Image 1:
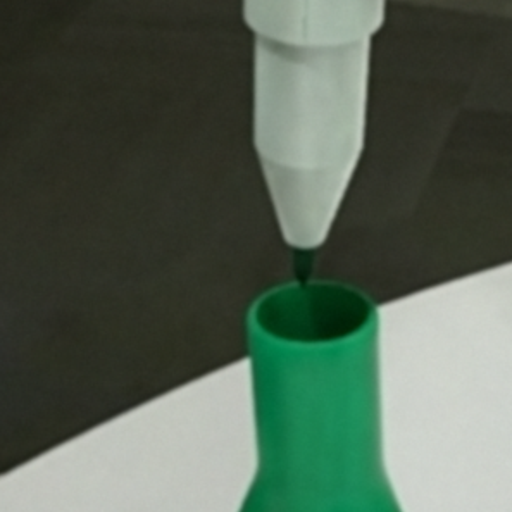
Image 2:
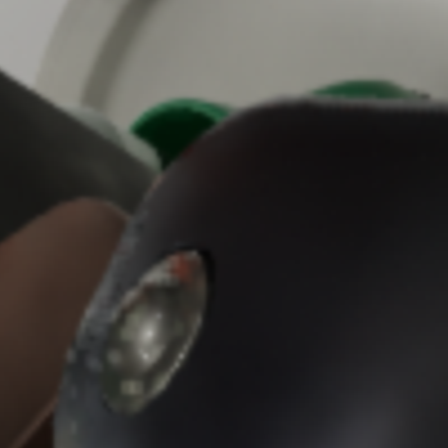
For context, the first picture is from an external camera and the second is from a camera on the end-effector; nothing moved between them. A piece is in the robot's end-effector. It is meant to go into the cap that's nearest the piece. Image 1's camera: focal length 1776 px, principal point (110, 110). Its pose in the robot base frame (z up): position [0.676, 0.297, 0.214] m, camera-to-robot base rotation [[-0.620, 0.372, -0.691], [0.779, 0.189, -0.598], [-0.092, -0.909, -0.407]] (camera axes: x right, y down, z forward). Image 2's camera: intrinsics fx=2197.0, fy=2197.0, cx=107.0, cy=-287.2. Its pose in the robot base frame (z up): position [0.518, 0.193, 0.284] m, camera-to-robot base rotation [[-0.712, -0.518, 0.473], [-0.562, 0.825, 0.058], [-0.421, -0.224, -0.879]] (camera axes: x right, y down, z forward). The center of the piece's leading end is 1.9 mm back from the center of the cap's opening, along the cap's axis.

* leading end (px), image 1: (302, 289)
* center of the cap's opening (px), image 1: (312, 312)
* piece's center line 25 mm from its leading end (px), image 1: (312, 15)
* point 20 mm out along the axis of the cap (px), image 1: (300, 89)
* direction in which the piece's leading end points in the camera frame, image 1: [0.02, 0.87, 0.49]
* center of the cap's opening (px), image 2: (179, 174)
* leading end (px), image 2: (176, 163)
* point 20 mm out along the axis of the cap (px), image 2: (54, 162)
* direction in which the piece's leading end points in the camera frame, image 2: [0.50, 0.14, 0.85]
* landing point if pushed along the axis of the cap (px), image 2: (186, 164)
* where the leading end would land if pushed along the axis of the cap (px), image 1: (303, 309)

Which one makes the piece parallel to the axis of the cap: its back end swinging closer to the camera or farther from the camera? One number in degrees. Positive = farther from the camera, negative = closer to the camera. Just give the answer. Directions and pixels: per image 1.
5

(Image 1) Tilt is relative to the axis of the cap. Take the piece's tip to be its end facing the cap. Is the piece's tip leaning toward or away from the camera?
It's leaning away from the camera.

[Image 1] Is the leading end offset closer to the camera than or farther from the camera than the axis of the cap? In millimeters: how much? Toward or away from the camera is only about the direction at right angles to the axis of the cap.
farther, 0.5 mm

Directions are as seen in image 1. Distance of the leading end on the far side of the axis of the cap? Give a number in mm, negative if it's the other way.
0.5

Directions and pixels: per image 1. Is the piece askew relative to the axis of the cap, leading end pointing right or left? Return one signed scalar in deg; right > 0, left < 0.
-4

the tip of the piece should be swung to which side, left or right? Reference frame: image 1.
right
